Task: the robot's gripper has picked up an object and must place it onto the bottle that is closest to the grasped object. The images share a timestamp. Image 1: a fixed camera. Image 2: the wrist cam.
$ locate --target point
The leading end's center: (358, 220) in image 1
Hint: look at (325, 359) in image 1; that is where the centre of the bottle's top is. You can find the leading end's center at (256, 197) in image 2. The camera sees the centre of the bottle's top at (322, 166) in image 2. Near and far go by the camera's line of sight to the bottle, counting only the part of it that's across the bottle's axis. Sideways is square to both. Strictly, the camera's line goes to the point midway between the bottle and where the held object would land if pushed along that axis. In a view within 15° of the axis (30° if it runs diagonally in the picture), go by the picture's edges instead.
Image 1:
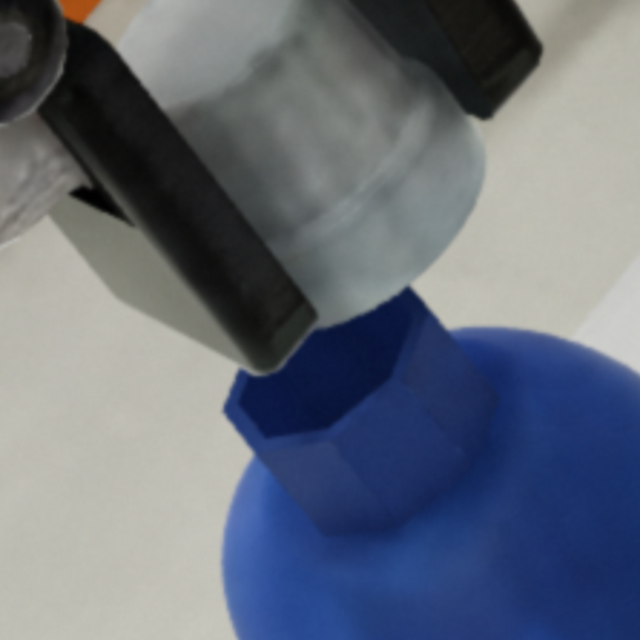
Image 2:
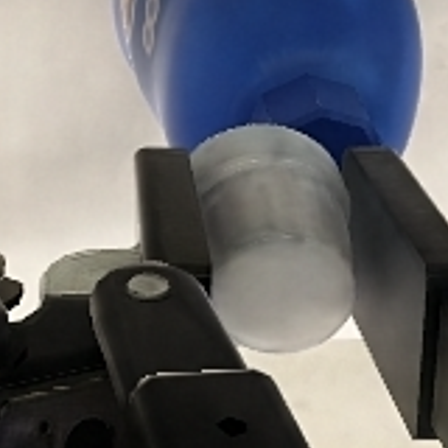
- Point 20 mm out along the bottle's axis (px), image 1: (194, 197)
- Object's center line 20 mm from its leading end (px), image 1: (228, 54)
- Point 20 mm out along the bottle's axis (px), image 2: (352, 243)
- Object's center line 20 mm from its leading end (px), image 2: (279, 280)
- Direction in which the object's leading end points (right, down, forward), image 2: [0.05, -0.38, 0.92]
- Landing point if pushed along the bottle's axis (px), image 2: (251, 179)
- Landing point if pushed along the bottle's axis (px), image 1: (390, 261)
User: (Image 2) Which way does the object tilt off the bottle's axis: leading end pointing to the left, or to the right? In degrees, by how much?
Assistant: 0°
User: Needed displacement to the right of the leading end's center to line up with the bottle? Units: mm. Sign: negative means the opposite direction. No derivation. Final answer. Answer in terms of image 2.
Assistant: 10.4
